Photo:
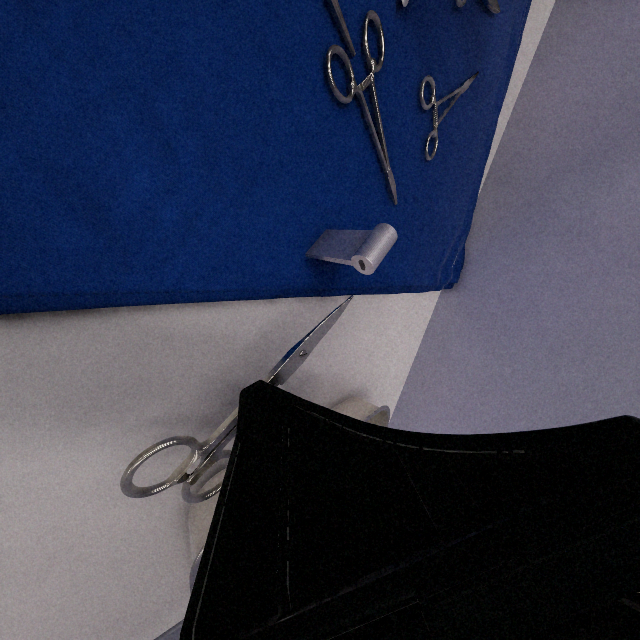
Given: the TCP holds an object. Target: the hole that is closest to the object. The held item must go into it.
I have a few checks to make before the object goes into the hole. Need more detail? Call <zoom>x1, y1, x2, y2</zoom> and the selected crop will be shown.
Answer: <zoom>300, 240, 410, 350</zoom>
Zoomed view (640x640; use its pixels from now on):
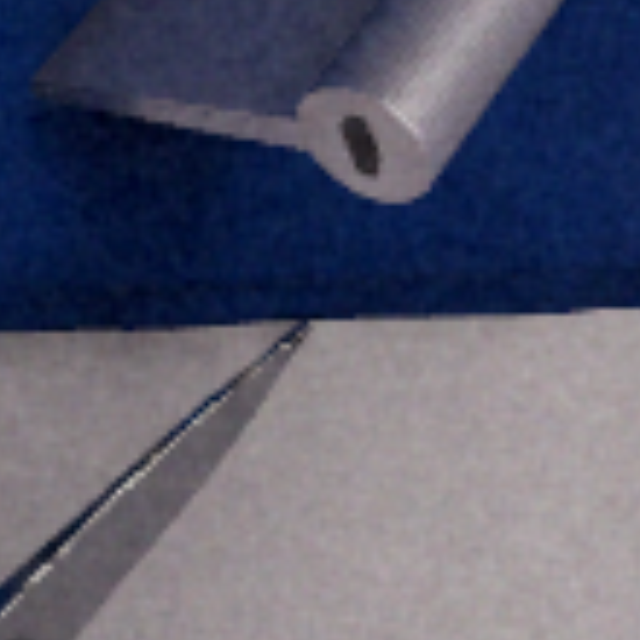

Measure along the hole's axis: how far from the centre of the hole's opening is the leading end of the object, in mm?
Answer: 23.7 mm

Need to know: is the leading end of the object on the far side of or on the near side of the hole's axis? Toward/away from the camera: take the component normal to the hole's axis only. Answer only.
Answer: Near side

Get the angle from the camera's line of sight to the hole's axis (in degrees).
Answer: 57

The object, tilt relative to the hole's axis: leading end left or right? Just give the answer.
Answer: Right

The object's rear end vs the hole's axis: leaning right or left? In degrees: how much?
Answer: 6° left

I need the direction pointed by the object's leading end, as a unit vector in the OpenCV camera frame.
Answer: [0.67, -0.71, 0.24]

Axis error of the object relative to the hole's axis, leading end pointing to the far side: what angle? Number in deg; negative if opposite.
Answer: -2

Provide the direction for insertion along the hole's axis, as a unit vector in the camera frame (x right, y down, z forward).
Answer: [0.58, -0.77, 0.27]

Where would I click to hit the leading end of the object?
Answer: [308, 324]

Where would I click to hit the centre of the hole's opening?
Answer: [362, 147]
